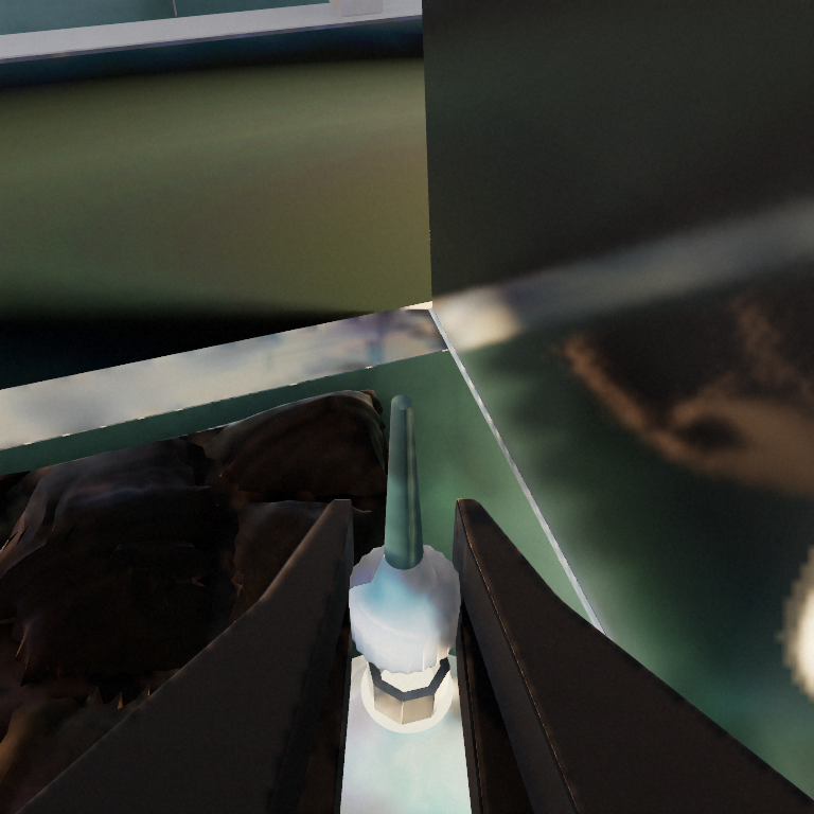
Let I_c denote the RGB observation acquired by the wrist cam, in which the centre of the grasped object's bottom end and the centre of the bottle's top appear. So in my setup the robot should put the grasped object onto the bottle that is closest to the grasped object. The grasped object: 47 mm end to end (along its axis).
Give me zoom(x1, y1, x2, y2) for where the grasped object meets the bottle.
zoom(250, 450, 570, 770)
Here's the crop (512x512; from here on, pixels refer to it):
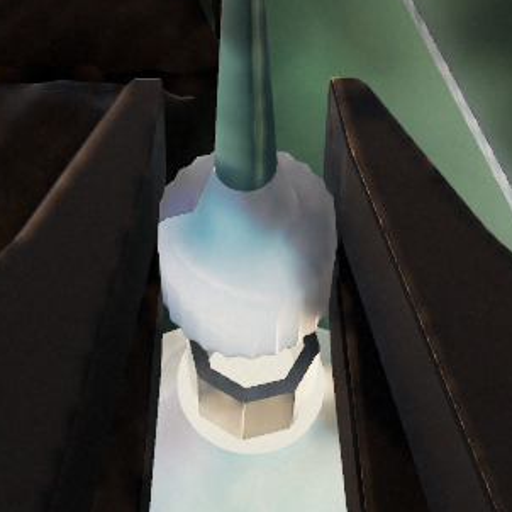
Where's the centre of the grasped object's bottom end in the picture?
(247, 276)
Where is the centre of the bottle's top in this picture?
(252, 338)
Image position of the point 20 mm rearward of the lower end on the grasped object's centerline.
(245, 153)
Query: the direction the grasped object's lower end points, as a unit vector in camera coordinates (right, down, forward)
[0.01, 0.69, 0.72]
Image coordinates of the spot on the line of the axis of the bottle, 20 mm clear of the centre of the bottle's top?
(258, 219)
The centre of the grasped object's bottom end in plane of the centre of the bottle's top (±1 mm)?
No
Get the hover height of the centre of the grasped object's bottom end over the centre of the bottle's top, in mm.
4.2 mm
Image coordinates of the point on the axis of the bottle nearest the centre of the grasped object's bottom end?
(253, 315)
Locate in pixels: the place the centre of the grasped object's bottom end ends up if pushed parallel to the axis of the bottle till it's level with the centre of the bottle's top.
(246, 300)
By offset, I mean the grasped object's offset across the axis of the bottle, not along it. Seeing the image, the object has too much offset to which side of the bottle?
The left
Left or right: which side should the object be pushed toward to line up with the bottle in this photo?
right
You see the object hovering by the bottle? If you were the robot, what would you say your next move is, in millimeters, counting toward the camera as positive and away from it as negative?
+3.9 mm
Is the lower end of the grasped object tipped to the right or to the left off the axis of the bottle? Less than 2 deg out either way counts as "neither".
neither
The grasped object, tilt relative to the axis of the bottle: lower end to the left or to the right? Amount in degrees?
Right, 1 deg
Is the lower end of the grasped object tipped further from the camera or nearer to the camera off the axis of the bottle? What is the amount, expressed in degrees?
Further, 1 deg
